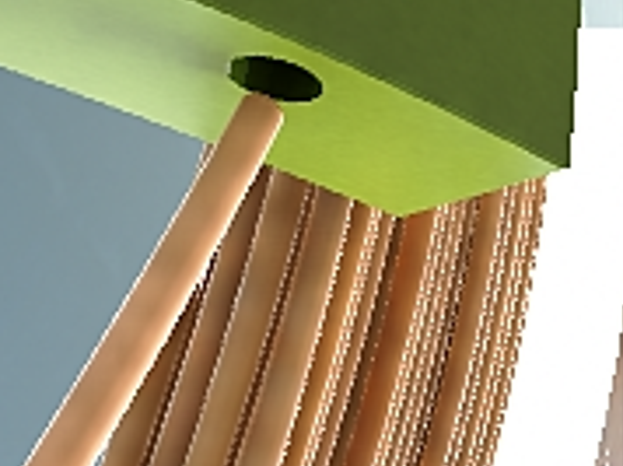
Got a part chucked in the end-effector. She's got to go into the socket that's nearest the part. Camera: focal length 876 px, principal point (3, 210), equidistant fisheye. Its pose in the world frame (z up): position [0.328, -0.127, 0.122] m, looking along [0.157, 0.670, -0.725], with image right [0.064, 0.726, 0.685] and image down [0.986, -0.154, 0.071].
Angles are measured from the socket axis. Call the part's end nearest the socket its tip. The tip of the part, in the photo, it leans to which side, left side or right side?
right
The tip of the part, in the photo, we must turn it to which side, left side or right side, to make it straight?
left
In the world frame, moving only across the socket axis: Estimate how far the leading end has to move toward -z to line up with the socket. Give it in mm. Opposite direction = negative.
-0.4
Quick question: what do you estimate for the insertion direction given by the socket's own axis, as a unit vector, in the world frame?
[-0.87, 0.49, 0.00]
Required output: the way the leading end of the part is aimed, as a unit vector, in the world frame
[-0.78, 0.59, 0.20]
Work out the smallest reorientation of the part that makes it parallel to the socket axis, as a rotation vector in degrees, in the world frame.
[-6, -10, 8]
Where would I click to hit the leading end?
(266, 102)
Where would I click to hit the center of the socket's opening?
(274, 80)
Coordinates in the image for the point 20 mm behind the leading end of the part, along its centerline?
(180, 258)
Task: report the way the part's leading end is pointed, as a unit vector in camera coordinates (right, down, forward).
[0.52, -0.85, 0.13]
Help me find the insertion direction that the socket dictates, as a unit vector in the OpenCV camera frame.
[0.30, -0.93, 0.19]
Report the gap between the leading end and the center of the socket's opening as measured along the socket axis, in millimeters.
2.7
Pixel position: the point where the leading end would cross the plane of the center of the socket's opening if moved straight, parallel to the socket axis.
(271, 79)
